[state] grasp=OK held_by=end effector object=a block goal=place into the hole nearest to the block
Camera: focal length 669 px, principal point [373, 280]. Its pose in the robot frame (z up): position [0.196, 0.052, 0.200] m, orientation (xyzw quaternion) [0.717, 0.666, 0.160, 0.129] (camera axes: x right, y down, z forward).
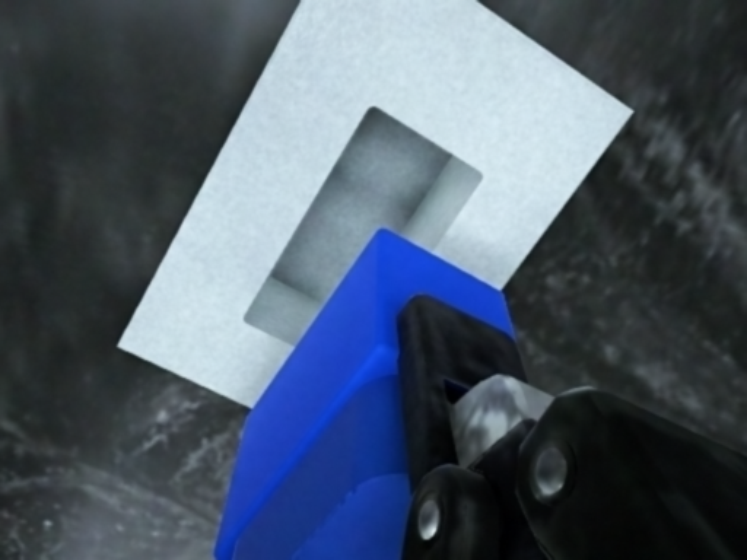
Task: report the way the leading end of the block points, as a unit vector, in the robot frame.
[-0.16, 0.08, -0.98]
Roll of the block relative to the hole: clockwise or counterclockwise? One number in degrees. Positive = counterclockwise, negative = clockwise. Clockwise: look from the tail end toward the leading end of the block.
1
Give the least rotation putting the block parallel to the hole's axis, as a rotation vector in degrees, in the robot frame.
[-5, -9, 0]
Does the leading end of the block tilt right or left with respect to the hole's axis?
Right
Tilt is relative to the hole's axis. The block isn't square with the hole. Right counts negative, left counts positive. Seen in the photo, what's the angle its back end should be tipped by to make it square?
-5°
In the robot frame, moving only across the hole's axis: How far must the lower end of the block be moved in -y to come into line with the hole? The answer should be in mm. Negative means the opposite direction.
-1
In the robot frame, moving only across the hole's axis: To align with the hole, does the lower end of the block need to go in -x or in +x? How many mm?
-x, 18 mm
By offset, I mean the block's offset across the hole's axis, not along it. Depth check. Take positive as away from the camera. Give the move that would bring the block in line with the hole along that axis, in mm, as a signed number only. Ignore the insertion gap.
-18
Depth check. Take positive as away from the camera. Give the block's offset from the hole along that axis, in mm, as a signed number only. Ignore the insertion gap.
+18
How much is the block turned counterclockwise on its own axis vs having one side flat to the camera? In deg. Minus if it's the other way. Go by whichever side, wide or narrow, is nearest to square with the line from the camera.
-29
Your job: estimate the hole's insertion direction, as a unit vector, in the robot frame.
[0.00, 0.00, -1.00]
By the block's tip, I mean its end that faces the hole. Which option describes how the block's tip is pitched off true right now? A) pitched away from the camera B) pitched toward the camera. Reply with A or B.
B
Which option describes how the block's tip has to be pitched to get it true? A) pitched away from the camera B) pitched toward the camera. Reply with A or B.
A
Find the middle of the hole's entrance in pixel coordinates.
[359, 250]
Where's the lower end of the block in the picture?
[366, 361]
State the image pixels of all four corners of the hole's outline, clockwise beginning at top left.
[371, 103], [485, 174], [348, 374], [241, 320]
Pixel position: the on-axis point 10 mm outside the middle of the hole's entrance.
[360, 265]
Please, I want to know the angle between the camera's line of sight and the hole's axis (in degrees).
21°
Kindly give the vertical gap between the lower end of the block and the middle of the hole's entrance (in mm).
24 mm
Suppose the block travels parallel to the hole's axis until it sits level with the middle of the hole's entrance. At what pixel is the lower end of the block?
[361, 313]
